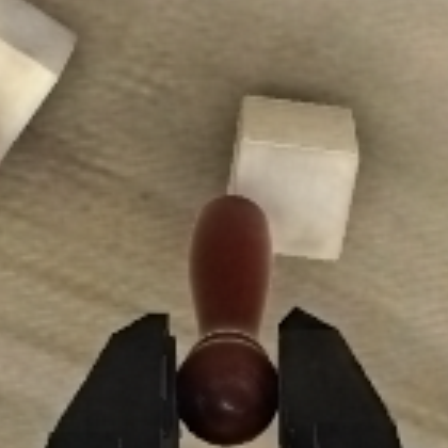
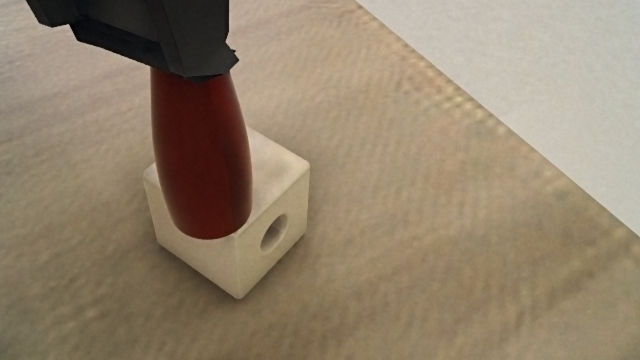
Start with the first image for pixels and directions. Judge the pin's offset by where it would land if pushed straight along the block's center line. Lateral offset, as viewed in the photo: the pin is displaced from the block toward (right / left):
Left
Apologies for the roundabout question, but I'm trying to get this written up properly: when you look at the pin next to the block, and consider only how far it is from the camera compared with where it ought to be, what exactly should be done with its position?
Move it closer to the camera
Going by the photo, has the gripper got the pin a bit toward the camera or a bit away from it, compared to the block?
A bit away from the camera, 4.7 mm.
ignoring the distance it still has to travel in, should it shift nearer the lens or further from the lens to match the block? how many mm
nearer the lens, 4.7 mm
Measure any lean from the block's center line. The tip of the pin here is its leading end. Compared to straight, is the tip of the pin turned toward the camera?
No
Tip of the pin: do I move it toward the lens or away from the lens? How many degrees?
Toward the lens, 3°
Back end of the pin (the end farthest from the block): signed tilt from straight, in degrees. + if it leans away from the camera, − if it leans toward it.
-3°
